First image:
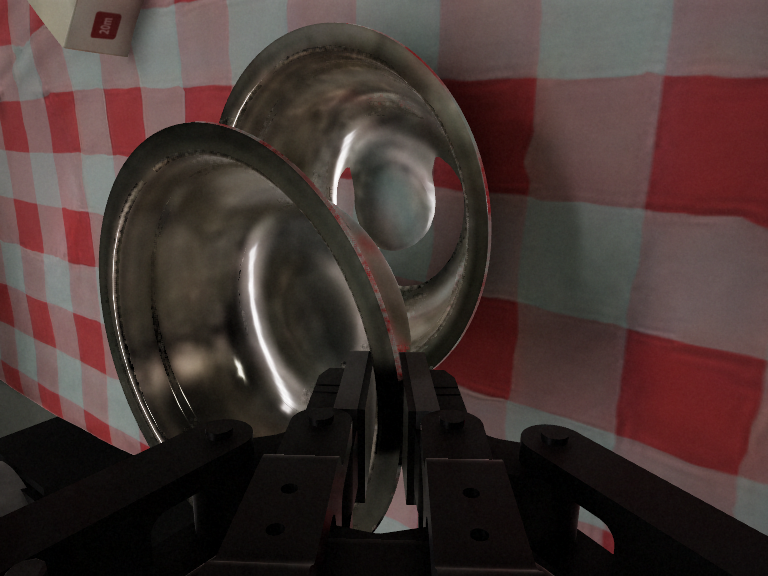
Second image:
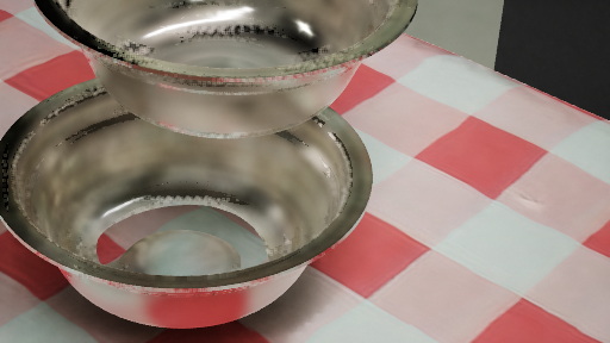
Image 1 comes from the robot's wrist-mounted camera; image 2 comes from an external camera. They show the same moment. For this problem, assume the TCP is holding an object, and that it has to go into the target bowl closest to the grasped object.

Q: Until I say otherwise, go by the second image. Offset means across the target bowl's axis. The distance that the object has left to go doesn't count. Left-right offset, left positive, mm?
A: -14.4 mm

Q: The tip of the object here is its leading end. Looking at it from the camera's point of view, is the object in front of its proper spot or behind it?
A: behind

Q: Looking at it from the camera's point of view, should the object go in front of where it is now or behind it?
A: front

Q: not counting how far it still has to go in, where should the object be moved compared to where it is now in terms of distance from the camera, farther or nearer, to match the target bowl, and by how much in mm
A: nearer, 30.4 mm
